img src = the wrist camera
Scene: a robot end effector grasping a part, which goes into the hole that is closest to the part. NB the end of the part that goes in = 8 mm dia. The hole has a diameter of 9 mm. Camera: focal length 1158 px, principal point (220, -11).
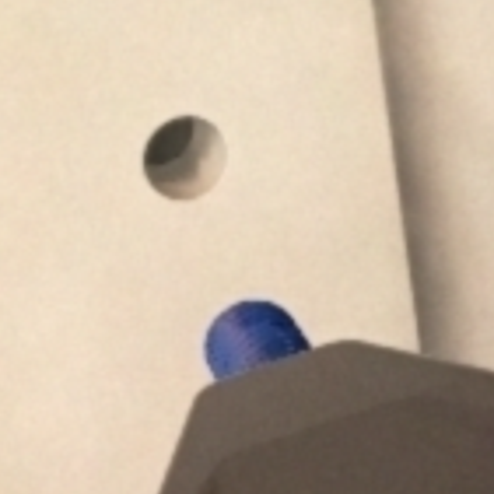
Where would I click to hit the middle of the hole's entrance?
(186, 159)
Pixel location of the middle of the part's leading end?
(250, 341)
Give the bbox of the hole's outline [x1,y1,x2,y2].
[144, 117, 227, 200]
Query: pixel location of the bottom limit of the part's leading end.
(250, 386)
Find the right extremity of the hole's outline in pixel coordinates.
(227, 155)
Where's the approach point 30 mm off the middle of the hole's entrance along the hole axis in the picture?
(280, 260)
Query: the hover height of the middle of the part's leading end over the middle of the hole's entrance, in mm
26.4 mm
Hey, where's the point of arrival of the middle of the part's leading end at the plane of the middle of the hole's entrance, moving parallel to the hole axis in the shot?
(173, 236)
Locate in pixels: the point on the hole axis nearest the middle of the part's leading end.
(266, 244)
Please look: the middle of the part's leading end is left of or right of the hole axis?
Left
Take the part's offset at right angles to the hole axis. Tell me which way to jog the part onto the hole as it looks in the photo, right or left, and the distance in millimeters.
Right, 1.4 millimeters
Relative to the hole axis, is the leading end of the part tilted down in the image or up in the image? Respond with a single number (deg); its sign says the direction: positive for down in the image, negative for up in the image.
-1
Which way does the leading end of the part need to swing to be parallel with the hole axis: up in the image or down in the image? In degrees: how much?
Down, 1°
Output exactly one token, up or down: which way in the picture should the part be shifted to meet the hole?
up
